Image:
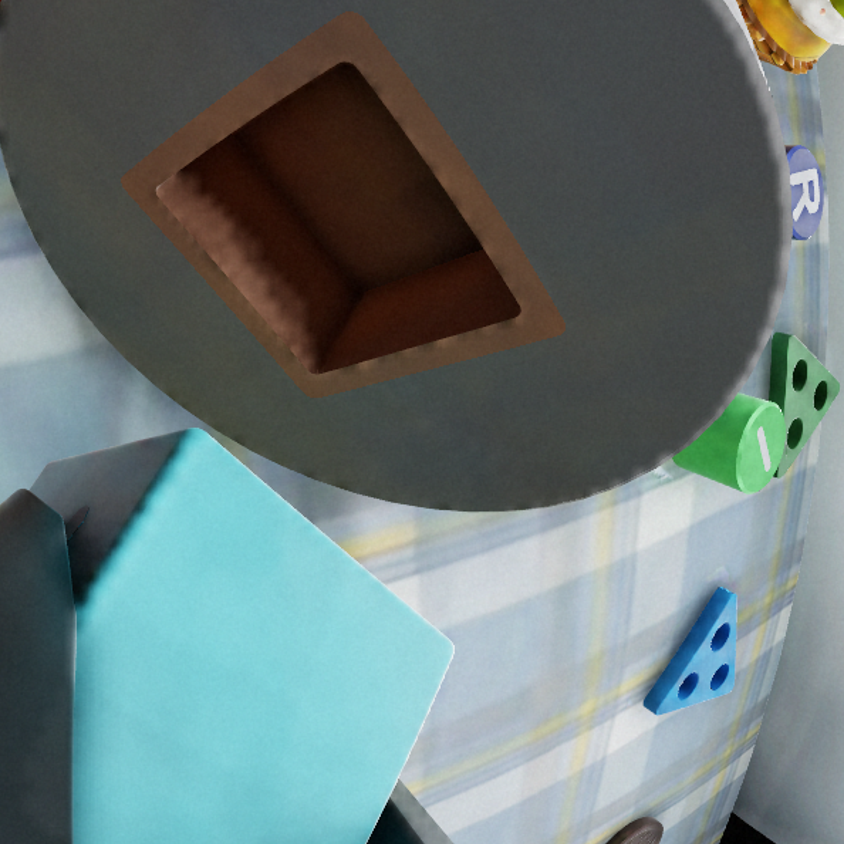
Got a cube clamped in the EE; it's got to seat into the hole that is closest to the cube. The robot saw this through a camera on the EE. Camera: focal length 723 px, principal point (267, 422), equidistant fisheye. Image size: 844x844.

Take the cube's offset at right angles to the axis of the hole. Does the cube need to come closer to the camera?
Yes.
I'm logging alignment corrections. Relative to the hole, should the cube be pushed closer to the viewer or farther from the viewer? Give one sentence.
It should be pushed closer to the viewer.
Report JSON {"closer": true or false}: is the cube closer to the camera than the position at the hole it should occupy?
{"closer": false}
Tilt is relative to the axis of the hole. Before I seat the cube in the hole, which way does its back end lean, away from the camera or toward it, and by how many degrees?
Away from the camera, by 7 degrees.
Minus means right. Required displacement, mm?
8 mm
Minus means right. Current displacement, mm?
-8 mm
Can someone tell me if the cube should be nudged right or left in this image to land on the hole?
It should be nudged left.
